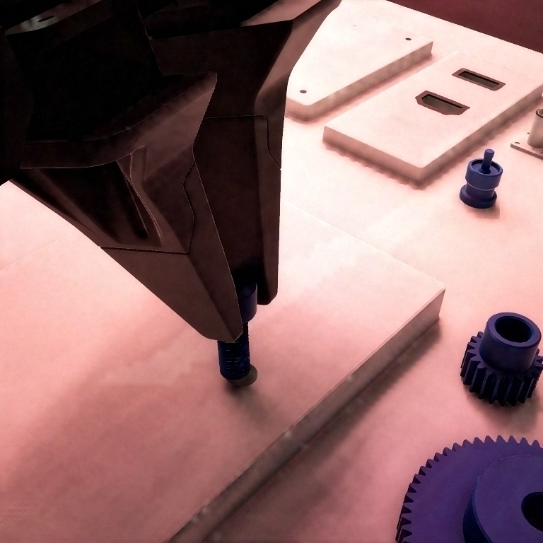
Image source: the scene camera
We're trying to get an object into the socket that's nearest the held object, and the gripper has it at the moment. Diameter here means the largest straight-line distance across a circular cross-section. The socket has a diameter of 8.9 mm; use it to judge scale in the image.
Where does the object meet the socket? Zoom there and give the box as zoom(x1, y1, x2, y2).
zoom(180, 320, 280, 420)
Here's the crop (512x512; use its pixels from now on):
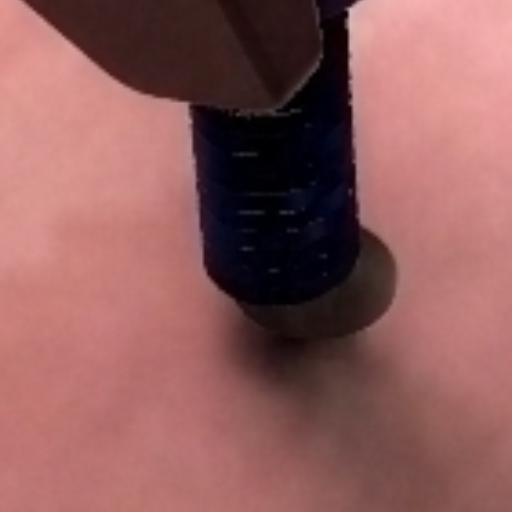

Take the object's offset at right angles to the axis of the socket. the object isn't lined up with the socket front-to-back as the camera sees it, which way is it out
forward, toward the camera

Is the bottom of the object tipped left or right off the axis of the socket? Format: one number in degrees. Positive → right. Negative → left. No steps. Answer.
+4

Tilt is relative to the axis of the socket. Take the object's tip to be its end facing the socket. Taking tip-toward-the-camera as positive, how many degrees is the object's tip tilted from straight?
3 degrees

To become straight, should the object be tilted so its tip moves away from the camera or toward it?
It should be tilted so its tip moves away from the camera.
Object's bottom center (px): (282, 258)
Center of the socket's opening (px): (313, 274)
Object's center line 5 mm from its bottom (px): (279, 186)
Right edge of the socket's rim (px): (398, 279)
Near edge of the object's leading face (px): (278, 313)
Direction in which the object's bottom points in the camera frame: [0.00, 0.81, 0.58]
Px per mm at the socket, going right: 18.7
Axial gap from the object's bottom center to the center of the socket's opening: 3 mm
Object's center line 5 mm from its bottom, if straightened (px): (285, 190)
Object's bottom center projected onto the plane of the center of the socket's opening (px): (280, 296)
